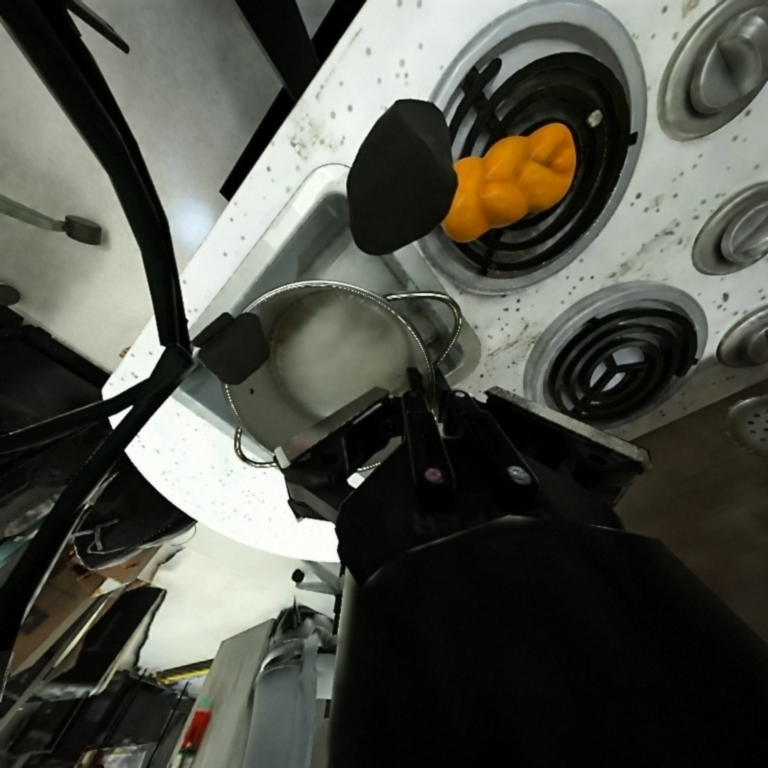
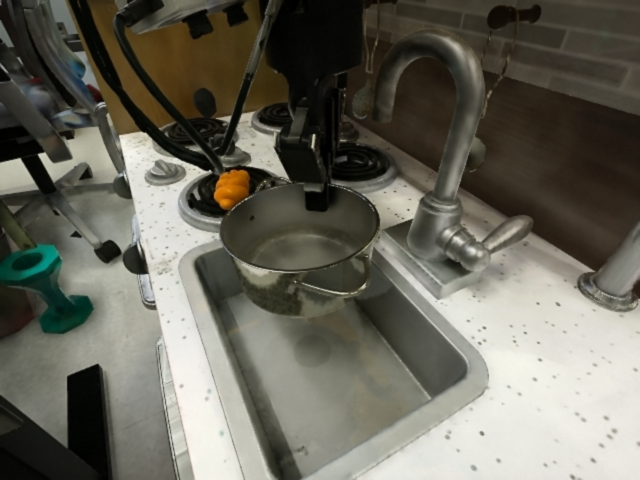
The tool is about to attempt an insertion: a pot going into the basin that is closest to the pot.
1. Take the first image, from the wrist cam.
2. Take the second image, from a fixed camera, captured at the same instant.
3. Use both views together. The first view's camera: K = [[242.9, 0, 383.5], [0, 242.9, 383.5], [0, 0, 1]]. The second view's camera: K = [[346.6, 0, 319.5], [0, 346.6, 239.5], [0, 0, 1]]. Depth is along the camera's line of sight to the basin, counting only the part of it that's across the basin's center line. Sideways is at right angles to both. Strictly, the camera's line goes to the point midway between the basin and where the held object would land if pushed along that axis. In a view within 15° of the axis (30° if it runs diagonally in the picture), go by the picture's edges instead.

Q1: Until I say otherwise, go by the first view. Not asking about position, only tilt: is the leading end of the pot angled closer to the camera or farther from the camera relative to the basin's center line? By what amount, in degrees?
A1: Farther, 4°
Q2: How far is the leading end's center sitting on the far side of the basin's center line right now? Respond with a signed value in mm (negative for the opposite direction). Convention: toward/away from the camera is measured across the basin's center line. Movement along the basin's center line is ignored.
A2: -26.2
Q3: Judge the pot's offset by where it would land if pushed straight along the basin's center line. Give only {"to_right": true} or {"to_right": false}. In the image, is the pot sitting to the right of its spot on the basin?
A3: {"to_right": true}
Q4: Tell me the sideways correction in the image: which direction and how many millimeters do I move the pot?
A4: Left, 18.1 mm
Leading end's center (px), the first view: x=343, y=361
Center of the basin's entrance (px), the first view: x=313, y=371
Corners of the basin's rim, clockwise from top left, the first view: x=337, y=179, x=471, y=358, x=301, y=476, x=169, y=383
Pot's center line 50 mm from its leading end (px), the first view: x=333, y=387
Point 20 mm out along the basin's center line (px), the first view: x=307, y=382
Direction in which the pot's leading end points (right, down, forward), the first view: [-0.01, -0.42, 0.91]
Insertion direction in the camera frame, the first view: [0.02, -0.47, 0.88]
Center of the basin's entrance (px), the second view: x=311, y=304
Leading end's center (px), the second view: x=305, y=273
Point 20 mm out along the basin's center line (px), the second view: x=311, y=289
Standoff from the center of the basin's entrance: 7.0 mm
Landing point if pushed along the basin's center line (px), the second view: x=305, y=278
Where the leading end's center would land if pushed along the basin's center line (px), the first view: x=345, y=358
